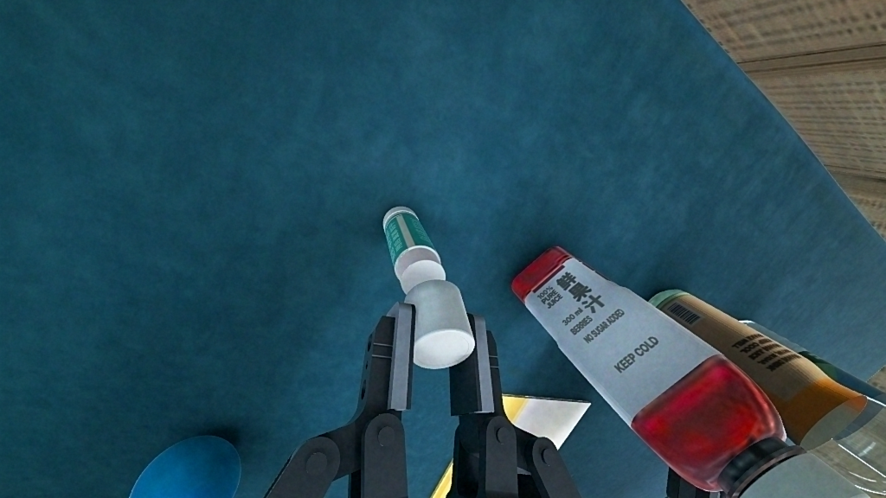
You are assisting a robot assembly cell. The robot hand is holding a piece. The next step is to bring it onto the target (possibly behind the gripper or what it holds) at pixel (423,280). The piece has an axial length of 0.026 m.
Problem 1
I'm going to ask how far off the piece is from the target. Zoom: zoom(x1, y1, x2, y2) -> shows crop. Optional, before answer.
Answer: zoom(360, 250, 500, 390)
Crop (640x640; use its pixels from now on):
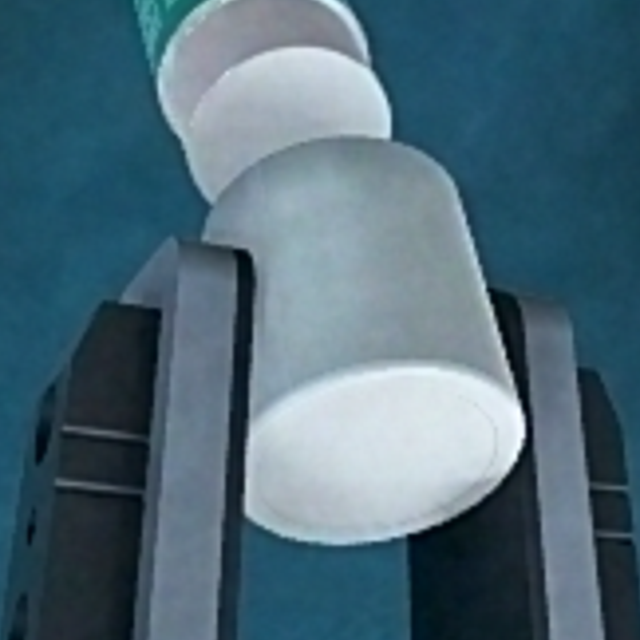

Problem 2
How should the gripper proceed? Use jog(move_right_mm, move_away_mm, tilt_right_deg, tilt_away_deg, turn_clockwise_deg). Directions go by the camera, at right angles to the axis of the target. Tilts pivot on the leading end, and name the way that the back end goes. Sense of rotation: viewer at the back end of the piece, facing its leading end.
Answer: jog(-0.5, -2.1, 9, -12, 0)
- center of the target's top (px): (291,140)
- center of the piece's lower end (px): (333,228)
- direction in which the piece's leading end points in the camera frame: [-0.17, -0.62, 0.77]
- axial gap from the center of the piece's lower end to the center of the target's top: 14 mm
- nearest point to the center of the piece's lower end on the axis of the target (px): (321,214)
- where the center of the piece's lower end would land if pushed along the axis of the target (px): (302,153)
